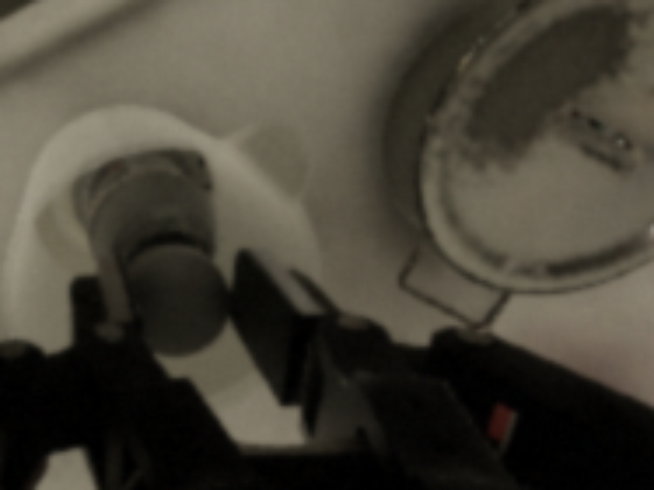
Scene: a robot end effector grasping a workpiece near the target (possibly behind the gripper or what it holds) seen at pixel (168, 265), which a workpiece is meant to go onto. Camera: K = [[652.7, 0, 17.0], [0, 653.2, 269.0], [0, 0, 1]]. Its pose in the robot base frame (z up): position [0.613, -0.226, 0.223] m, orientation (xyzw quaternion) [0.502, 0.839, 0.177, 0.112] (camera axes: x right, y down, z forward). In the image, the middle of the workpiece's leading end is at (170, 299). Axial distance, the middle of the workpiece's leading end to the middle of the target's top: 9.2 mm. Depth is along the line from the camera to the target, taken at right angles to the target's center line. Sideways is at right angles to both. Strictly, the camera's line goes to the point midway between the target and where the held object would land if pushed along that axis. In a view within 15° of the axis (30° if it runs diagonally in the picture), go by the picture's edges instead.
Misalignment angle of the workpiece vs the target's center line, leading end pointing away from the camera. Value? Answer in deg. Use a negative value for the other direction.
12.6
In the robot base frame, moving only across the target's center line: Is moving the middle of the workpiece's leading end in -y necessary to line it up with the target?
yes
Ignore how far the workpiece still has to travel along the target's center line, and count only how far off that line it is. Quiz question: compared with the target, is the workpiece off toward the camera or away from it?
Away from it
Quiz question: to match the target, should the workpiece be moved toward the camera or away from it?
Toward it
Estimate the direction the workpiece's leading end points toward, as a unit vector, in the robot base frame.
[0.21, 0.12, -0.97]
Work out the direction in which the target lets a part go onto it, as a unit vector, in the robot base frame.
[0.00, 0.00, -1.00]
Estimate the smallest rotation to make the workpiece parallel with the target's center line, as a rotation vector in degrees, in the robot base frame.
[-7, 12, 0]
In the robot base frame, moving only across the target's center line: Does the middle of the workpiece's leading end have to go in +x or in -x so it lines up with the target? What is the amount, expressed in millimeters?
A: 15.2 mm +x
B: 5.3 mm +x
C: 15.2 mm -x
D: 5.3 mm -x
D
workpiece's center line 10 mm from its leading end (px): (178, 307)
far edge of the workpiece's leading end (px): (194, 346)
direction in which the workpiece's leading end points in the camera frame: [0.02, -0.18, 0.98]
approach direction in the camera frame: [0.01, -0.41, 0.91]
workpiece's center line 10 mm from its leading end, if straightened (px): (178, 317)
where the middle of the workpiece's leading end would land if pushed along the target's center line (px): (163, 284)
